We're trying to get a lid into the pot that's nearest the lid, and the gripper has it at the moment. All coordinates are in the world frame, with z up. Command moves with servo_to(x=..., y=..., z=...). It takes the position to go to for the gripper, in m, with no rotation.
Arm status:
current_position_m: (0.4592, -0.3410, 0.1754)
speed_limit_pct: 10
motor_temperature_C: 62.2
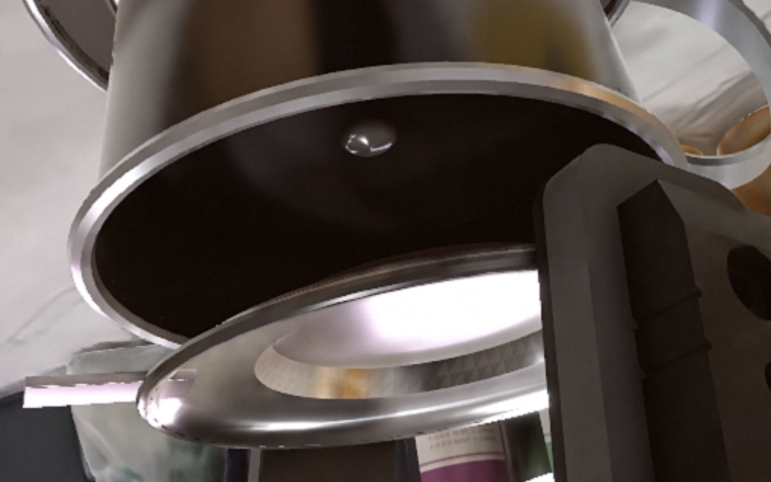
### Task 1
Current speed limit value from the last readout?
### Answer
10%
